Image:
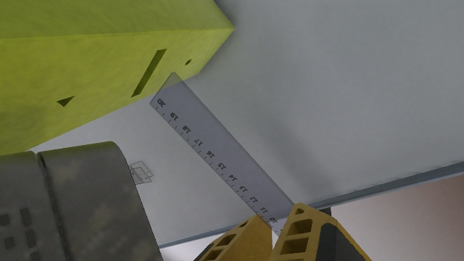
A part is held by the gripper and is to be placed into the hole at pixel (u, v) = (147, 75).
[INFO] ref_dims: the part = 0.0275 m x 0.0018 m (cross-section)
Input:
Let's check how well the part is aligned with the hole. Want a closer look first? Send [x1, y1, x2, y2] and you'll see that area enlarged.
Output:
[70, 0, 290, 220]
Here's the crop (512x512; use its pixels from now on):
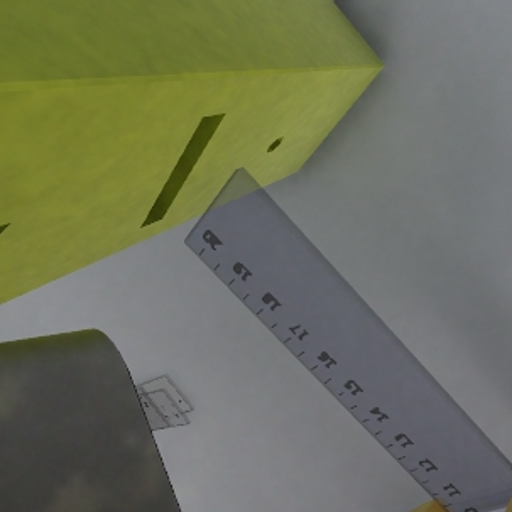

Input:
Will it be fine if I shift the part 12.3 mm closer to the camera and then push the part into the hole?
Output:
Yes. It's already straight, so go ahead.

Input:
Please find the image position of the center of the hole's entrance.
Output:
x=179, y=175

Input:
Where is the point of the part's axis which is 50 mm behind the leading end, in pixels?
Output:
x=356, y=361

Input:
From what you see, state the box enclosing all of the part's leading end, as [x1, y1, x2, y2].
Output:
[182, 165, 242, 241]

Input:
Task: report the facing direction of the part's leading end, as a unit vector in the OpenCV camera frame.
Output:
[-0.66, -0.73, -0.17]

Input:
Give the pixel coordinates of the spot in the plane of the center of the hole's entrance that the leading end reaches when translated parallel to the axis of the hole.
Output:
x=195, y=190

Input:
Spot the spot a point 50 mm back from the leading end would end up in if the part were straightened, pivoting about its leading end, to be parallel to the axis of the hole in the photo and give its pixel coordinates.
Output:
x=357, y=362

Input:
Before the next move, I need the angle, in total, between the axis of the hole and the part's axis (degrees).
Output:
1 degree
